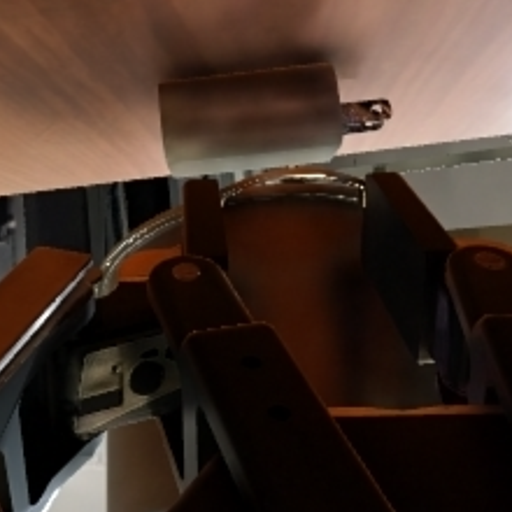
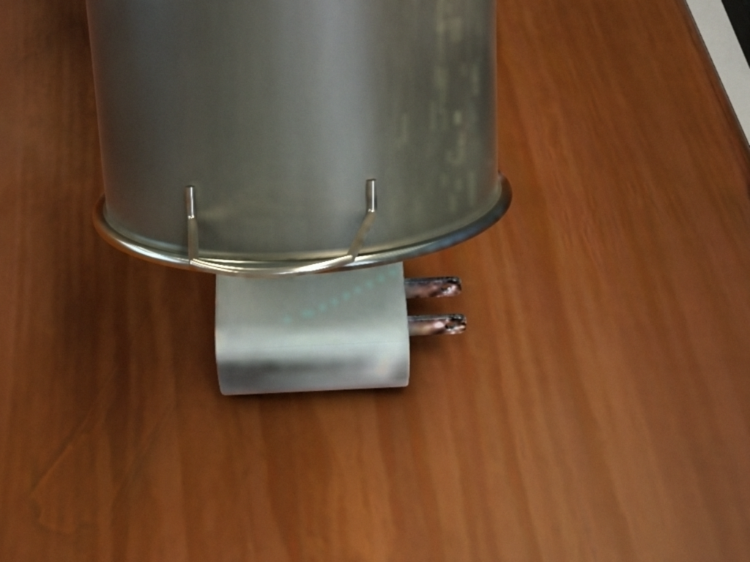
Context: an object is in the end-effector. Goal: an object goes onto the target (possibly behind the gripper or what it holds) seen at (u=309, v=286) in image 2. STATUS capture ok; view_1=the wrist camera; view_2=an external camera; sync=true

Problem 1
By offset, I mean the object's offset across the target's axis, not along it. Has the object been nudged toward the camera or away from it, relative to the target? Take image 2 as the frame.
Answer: Toward it
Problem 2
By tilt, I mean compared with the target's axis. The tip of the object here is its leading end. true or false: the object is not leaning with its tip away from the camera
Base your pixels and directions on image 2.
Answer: true
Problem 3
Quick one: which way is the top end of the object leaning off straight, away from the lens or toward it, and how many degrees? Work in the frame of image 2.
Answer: Away from the lens, 28°
